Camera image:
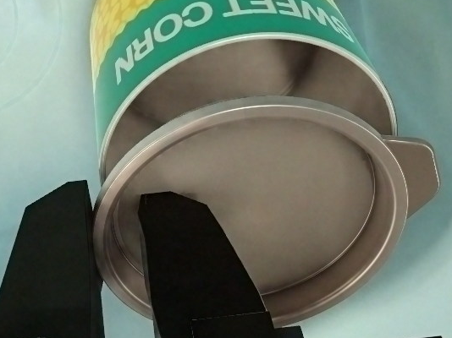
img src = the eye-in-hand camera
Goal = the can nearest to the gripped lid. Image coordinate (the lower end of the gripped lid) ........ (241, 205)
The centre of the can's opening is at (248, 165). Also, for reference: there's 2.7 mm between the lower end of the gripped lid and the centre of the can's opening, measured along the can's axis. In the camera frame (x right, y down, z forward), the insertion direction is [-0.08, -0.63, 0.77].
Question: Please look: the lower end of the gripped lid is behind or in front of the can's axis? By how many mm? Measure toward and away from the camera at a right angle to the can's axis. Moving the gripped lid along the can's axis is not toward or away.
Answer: 7.6 mm behind
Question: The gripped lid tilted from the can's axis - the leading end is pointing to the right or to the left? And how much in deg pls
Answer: 0.4° right
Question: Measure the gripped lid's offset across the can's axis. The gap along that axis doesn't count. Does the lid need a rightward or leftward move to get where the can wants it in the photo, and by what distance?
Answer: Rightward, 3.5 mm
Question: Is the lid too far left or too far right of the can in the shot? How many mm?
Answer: Left, 3.5 mm
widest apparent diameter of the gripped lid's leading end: 270 px
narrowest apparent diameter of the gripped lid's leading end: 193 px
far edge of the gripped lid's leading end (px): (267, 288)
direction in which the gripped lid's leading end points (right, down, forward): [-0.07, -0.63, 0.78]
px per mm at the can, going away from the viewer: 3.7
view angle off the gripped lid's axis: 43.6°
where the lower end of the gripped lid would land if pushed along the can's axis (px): (239, 196)
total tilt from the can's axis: 0.7°
